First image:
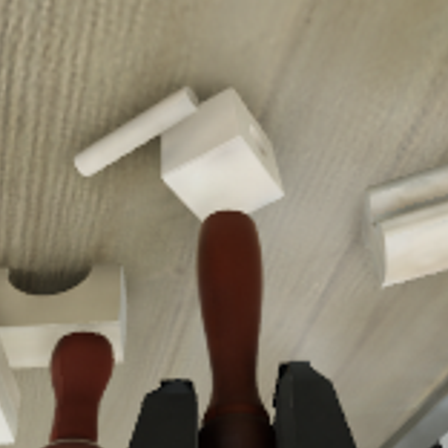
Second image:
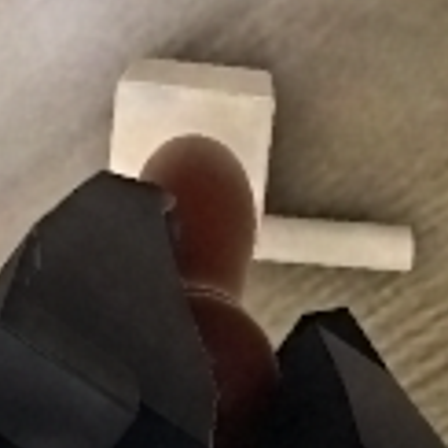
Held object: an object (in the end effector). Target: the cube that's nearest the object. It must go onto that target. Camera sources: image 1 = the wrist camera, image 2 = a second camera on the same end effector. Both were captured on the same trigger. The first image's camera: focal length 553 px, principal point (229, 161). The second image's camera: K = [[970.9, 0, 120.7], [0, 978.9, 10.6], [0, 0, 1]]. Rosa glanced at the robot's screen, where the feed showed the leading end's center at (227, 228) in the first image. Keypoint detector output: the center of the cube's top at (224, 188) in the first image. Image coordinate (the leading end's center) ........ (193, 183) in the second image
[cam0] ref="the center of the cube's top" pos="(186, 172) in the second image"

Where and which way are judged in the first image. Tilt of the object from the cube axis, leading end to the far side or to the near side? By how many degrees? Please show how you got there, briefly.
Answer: If it were straight, the object would be seen about 47° from end-on
It's seen about 48° from end-on
Its tail end leans 48 - 47 = 1° to the far side, so its leading end points to the near side
=> Near side, 1°
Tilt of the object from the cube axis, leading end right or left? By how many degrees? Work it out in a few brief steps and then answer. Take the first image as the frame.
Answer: Leading end at (227, 228)
50 mm back along its center line: (234, 388)
If it were straight, that would be at (247, 386)
The difference has a component of 12.9 px left
At about 4.28 px/mm, that's 12.9 / 4.28 = 3.0 mm
Its tail end leans asin(3.0 / 50) = 3° that way, so its leading end points right
=> Right, 3°
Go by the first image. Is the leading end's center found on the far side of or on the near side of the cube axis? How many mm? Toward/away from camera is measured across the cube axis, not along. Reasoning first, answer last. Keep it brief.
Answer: The first image: leading end at (227, 228), cube at (224, 188)
The second image: leading end at (193, 183), cube at (186, 172)
Let g be the gap along the axis, d the offset away from the first image's camera, and s the offset to the right in the first image
s ≈ -0.6 mm
In the first image it looks 11.8 mm out along the axis: 0.68 g + 0.73 d = 11.8
In the second image it looks 1.5 mm out along the axis: 0.3 g - 0.91 d - 0.29 s = 1.5
Solving: g = 14.0 mm, d = 3.1 mm
=> Far side, 3.1 mm
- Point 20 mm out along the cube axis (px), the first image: (230, 235)
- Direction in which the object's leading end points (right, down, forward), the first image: [-0.03, -0.66, 0.75]
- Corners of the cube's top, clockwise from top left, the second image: (115, 82), (275, 100), (257, 261), (102, 241)
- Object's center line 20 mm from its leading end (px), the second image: (193, 227)
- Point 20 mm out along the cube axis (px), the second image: (178, 208)
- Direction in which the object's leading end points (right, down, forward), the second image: [0.07, -0.15, 0.99]
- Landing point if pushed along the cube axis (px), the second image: (198, 159)
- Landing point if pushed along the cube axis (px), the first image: (223, 195)
